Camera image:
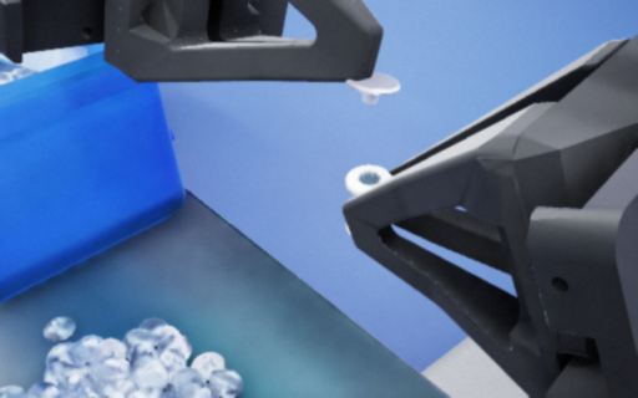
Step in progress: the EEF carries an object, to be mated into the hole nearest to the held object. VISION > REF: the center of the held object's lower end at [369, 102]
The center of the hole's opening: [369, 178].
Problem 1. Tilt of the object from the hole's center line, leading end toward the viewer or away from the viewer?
Toward
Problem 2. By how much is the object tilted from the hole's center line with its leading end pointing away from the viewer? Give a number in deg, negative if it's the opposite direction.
-9.3
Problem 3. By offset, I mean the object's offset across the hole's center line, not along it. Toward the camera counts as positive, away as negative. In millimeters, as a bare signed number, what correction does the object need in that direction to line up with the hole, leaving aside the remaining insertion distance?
2.6
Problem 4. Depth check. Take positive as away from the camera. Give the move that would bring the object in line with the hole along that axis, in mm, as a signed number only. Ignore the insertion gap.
-2.6
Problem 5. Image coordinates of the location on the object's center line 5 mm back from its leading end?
[372, 84]
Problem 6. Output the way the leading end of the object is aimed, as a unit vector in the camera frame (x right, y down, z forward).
[-0.12, 0.87, 0.48]
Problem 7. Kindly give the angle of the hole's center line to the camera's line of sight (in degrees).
53.7 degrees
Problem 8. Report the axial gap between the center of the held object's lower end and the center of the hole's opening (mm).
23.1 mm
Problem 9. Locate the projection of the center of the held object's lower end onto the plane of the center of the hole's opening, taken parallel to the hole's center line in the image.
[369, 173]
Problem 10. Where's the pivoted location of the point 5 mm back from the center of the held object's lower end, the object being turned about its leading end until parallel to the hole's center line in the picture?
[369, 85]
